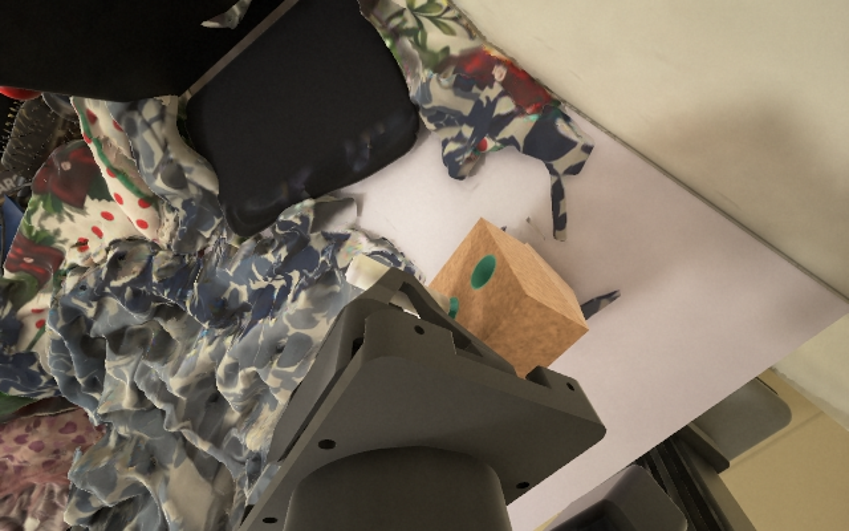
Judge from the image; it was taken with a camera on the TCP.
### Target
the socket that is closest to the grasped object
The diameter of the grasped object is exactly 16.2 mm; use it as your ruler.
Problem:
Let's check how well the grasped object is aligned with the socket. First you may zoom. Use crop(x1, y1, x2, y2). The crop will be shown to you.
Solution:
crop(360, 200, 510, 350)
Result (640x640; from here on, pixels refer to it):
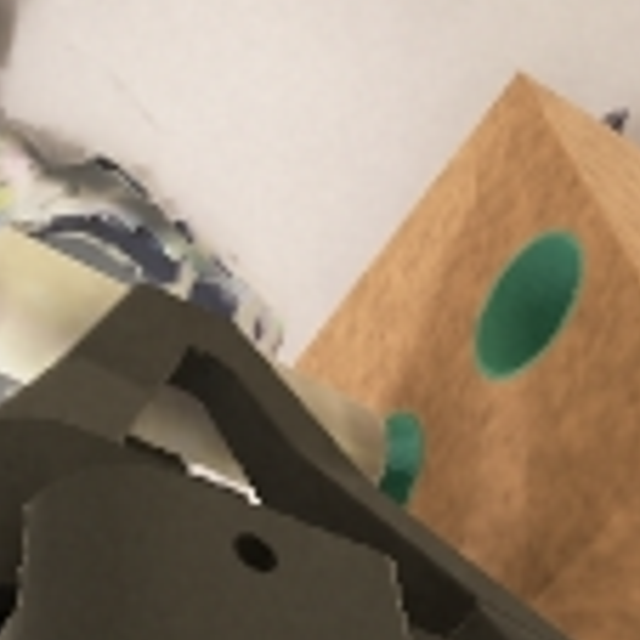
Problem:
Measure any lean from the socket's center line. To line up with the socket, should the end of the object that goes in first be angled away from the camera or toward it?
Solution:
away
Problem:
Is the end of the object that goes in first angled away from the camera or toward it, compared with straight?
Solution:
toward
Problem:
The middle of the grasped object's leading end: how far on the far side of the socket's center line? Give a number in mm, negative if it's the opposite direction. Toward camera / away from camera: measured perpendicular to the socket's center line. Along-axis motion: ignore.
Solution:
-2.1
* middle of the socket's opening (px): (376, 483)
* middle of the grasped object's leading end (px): (365, 473)
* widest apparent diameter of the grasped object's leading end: 111 px
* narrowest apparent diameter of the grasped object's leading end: 41 px
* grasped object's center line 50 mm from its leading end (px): (19, 307)
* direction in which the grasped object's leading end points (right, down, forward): [0.86, 0.44, 0.26]
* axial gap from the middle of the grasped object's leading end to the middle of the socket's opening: 3.2 mm
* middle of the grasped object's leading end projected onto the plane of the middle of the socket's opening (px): (384, 483)
